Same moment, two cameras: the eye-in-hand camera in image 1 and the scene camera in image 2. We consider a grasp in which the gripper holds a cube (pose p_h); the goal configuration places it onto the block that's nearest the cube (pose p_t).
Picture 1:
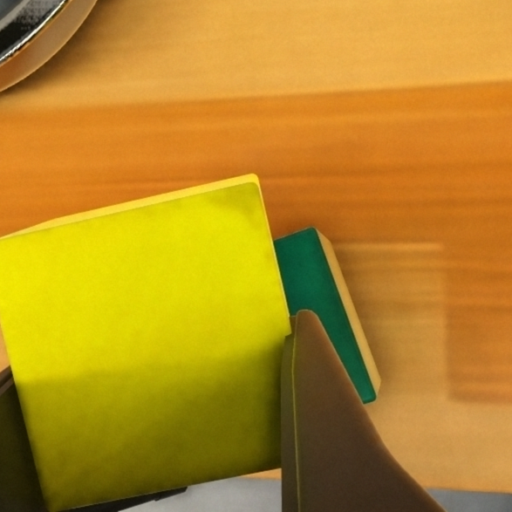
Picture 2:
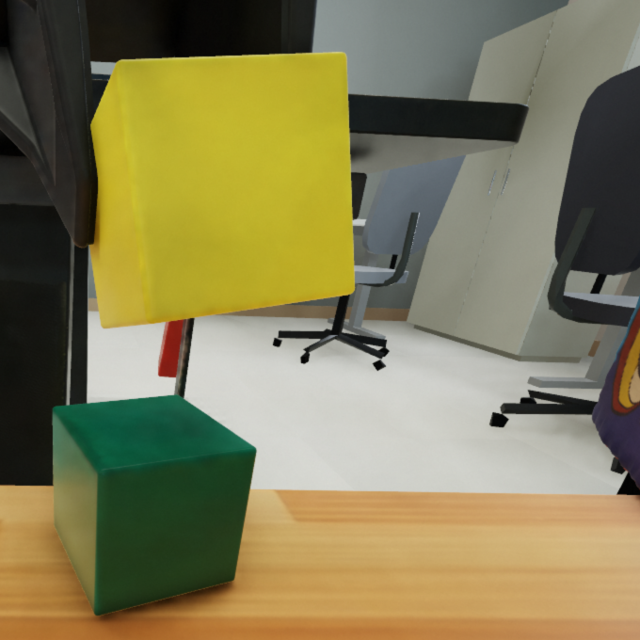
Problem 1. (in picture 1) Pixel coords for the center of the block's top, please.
(259, 339)

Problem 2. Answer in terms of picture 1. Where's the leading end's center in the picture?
(176, 299)

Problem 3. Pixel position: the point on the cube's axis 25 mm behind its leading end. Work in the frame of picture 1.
(153, 343)

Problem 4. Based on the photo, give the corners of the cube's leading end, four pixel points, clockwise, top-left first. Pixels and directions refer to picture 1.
(50, 219), (256, 172), (304, 380), (99, 421)

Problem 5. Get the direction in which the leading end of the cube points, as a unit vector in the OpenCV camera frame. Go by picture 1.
[0.08, -0.06, 0.99]

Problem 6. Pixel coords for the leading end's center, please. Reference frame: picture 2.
(209, 314)

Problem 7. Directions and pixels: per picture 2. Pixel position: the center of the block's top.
(146, 424)

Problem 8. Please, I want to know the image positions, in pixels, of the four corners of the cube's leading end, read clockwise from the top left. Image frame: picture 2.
(100, 329), (248, 307), (358, 293), (148, 324)

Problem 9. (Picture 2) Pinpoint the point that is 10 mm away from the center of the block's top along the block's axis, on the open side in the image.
(150, 372)

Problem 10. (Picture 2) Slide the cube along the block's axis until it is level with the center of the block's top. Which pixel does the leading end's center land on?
(194, 439)

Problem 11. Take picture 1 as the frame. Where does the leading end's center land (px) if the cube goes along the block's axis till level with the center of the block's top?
(212, 299)

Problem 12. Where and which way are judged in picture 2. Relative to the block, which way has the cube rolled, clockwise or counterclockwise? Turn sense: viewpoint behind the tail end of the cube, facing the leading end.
Clockwise

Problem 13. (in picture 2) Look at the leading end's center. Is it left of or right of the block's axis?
Right

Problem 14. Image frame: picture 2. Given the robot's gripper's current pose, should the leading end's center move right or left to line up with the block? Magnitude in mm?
Left, 8.8 mm

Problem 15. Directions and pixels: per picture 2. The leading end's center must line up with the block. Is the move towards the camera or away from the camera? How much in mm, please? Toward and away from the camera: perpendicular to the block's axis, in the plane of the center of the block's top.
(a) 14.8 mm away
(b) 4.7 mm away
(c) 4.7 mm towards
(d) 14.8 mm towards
b

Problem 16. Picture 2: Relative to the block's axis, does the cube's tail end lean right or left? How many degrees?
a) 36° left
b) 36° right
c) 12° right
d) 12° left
d

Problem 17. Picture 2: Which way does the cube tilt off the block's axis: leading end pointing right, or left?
Right

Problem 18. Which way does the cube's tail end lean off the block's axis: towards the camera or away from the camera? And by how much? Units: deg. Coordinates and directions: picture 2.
Away, 9°

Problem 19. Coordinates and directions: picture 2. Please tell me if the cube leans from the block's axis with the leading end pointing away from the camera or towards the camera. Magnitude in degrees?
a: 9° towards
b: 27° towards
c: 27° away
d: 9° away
a

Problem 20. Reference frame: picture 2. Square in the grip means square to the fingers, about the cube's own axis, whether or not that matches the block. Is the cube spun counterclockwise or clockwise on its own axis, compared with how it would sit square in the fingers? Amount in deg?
Counterclockwise, 1°

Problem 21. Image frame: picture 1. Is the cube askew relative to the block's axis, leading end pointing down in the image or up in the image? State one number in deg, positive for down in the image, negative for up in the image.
-11
